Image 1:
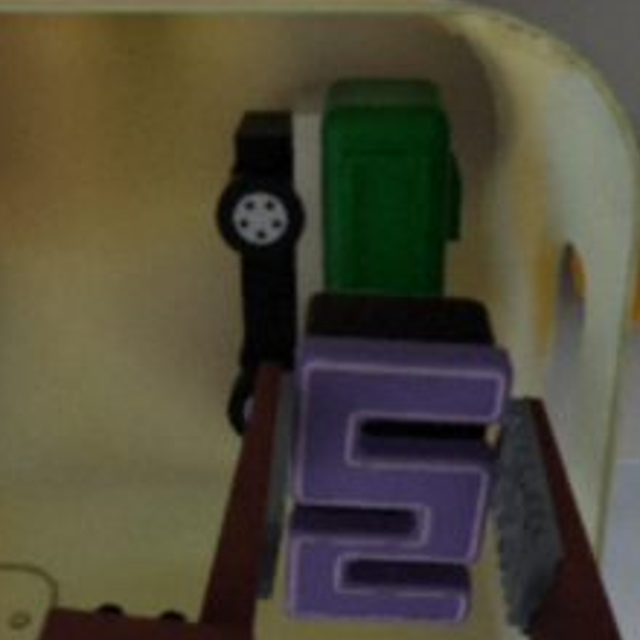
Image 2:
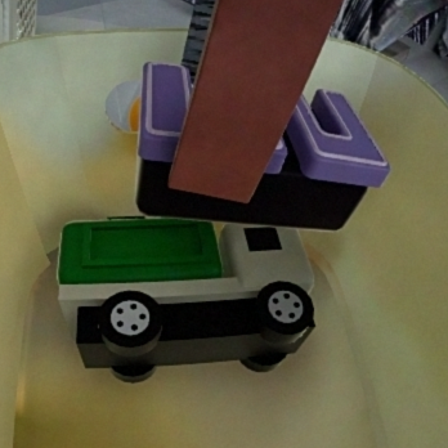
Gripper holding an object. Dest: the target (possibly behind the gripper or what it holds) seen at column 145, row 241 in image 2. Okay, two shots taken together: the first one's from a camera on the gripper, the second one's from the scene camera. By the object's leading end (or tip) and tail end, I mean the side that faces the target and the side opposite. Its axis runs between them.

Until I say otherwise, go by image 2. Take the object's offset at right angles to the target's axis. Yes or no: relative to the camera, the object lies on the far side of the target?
Yes
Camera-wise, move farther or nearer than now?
Nearer
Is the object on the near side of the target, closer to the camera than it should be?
No
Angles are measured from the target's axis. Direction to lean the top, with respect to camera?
Toward the camera.
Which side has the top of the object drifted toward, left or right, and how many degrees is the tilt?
Right, 6.1°
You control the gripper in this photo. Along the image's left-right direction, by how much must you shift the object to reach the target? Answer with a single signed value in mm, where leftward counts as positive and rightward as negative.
+28.5 mm
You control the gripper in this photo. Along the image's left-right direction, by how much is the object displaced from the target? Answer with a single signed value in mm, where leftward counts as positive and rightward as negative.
-28.5 mm
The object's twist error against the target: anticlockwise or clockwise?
The twist error is clockwise.
